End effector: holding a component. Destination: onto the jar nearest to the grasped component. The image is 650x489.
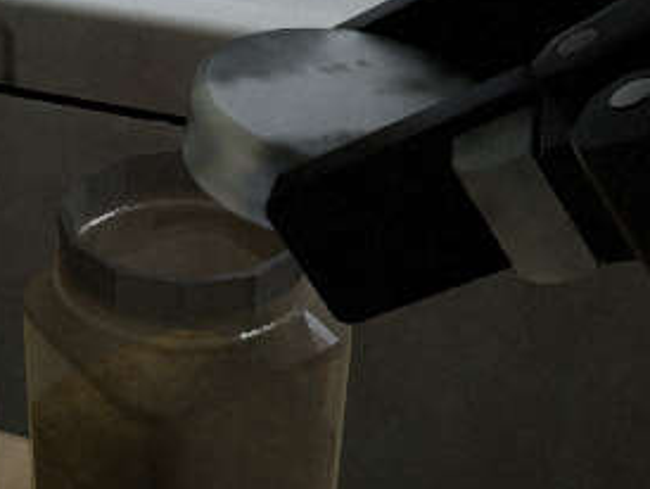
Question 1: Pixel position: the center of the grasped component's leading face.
[333, 161]
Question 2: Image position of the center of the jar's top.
[186, 209]
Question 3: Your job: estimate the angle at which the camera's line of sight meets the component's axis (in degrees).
60°
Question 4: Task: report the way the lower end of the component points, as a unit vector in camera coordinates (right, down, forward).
[-0.06, 0.83, 0.55]
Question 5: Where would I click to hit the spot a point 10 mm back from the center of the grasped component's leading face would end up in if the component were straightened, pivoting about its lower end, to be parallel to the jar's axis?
[339, 100]
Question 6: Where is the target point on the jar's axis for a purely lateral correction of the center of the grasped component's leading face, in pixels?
[188, 160]
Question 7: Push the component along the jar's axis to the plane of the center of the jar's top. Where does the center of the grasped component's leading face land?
[328, 211]
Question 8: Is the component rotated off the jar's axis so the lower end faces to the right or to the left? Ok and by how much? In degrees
Left, 5°
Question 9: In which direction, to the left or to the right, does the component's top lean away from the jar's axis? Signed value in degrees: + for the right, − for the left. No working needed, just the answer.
5
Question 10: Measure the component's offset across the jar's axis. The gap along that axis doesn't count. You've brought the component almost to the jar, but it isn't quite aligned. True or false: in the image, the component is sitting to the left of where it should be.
False
